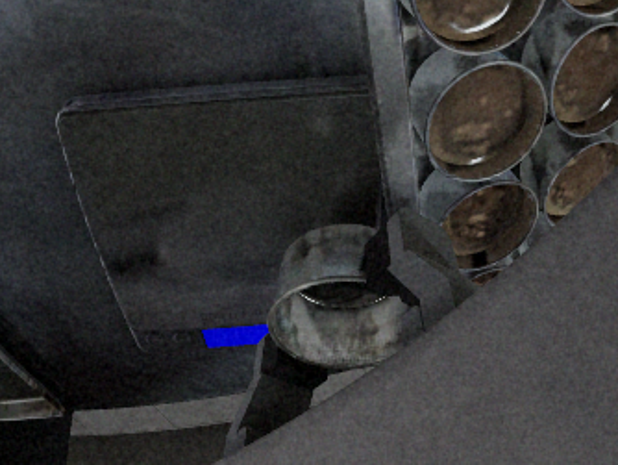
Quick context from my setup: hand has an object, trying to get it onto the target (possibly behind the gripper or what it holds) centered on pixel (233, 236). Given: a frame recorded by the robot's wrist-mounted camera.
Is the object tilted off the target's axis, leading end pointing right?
yes
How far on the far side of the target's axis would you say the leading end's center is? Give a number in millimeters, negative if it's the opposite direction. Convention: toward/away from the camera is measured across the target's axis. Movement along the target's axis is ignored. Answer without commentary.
-0.6
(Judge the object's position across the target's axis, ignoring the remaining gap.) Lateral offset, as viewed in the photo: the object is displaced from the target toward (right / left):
Right
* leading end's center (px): (345, 268)
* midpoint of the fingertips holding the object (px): (343, 287)
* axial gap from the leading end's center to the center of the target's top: 22.5 mm
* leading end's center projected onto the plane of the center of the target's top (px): (331, 222)
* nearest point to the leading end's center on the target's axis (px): (235, 285)
